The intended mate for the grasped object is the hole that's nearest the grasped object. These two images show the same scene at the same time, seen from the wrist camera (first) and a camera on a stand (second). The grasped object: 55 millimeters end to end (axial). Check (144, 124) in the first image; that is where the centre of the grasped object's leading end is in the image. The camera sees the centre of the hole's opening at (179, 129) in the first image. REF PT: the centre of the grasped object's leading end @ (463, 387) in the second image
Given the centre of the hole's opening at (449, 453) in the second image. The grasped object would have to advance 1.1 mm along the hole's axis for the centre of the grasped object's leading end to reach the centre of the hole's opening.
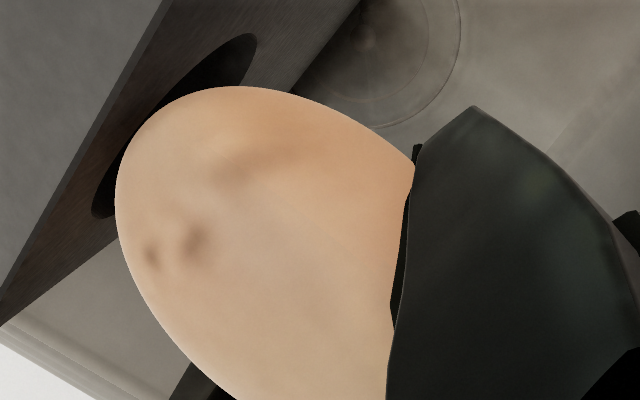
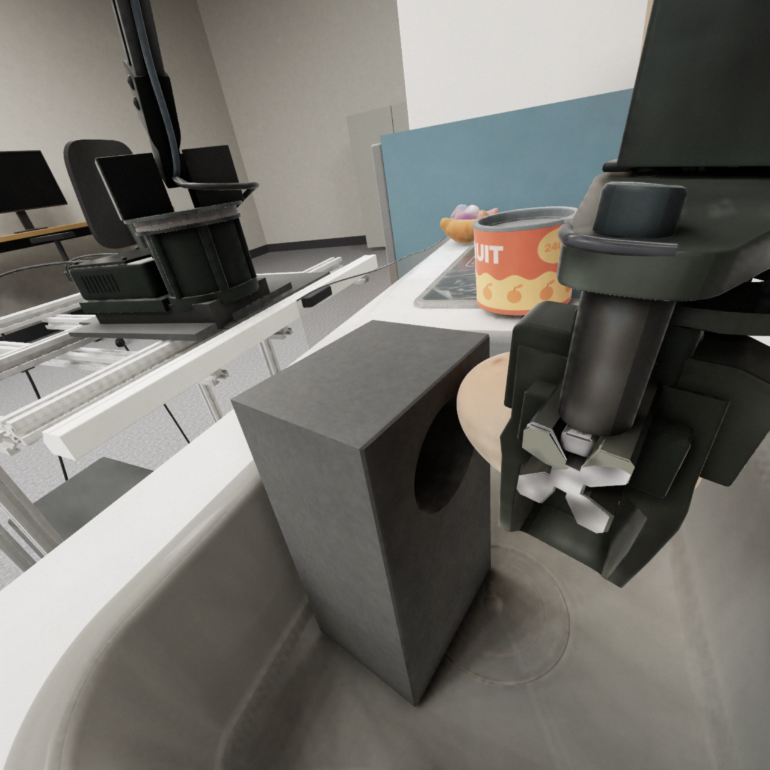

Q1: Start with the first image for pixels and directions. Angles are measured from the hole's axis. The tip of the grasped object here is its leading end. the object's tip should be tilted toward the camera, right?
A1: no
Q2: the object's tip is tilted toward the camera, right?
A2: yes
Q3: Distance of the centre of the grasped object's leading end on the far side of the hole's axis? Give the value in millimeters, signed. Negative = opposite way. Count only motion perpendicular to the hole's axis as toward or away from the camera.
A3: -20
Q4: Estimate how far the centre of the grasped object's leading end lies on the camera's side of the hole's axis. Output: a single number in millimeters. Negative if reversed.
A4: +20
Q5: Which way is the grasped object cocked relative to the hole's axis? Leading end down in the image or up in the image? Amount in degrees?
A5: 0 degrees
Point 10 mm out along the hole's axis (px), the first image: (228, 171)
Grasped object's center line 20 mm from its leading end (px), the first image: (273, 234)
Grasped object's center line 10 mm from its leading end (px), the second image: (496, 399)
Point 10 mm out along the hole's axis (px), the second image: (481, 464)
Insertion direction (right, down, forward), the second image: [-0.79, -0.19, 0.58]
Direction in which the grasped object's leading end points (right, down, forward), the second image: [-0.75, -0.33, 0.57]
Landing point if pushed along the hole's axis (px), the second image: (460, 386)
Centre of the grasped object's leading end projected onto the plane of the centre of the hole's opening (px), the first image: (137, 118)
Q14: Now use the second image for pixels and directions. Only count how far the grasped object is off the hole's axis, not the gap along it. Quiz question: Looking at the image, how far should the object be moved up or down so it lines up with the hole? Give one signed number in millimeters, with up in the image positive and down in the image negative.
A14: -20 mm
